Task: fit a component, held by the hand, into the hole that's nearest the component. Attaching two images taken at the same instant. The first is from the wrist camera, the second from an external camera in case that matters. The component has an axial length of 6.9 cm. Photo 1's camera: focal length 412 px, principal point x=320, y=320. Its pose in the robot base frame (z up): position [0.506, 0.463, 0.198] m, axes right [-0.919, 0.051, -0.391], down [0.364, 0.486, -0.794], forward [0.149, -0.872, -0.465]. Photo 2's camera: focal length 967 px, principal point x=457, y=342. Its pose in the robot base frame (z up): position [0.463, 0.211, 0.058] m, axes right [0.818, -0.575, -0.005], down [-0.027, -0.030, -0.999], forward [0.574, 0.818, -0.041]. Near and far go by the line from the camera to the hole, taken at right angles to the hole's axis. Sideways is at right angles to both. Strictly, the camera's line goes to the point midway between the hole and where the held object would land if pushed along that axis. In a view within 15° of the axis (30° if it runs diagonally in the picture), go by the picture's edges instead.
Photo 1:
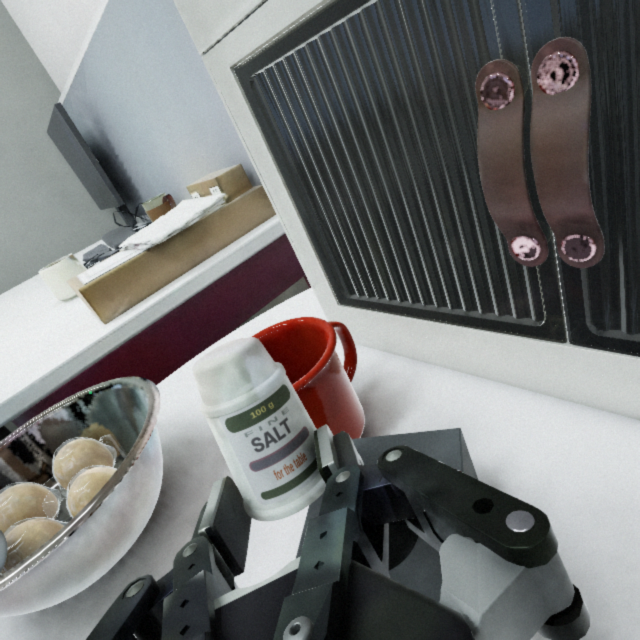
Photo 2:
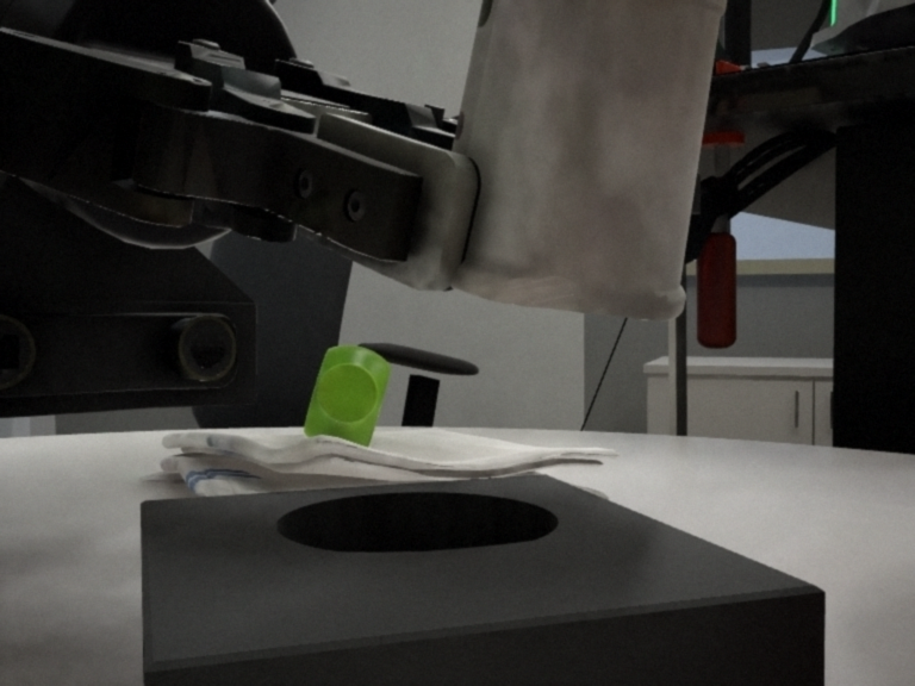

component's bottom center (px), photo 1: x=291, y=483
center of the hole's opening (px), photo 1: x=372, y=523
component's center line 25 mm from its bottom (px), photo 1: x=267, y=436
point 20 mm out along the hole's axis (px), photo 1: x=357, y=498
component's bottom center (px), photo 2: x=550, y=290
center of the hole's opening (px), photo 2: x=417, y=519
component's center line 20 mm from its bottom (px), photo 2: x=573, y=174
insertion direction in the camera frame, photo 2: [0.00, 1.00, 0.04]
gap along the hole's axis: 3.71 cm
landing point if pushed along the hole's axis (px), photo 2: x=550, y=505
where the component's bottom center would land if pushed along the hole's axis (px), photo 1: x=324, y=530
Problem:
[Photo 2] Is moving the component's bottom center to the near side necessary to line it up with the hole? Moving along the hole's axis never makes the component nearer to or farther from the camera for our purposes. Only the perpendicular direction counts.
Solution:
yes
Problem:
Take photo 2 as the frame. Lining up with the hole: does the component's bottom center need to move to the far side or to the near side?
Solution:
near side
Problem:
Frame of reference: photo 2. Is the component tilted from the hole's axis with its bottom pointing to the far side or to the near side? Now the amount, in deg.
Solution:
12.3° to the far side
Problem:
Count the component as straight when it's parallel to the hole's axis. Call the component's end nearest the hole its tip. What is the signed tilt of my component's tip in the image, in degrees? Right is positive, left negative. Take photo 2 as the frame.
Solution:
-10.3°
